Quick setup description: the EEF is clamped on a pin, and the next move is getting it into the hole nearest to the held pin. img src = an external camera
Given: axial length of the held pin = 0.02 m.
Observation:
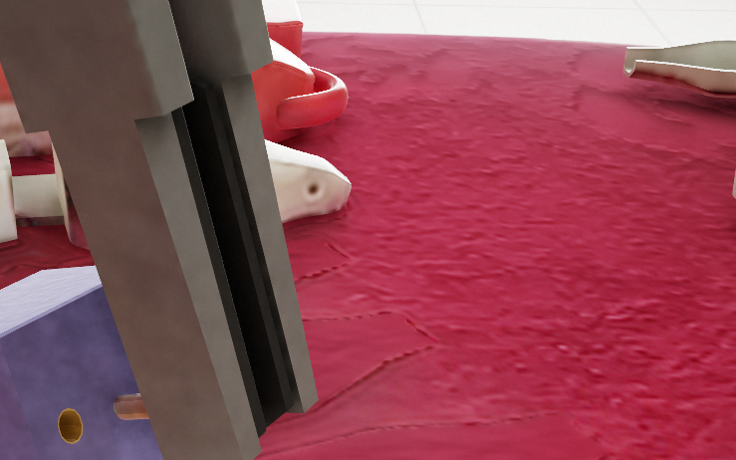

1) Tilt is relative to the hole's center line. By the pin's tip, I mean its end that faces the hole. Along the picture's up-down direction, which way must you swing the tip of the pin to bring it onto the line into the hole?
Upward
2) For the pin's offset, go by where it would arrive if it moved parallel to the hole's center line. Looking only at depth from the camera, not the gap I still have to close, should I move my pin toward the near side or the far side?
Toward the near side.
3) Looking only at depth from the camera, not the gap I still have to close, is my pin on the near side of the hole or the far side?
It's on the far side.
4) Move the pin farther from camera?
No
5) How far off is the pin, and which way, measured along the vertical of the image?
2.8 mm toward the top
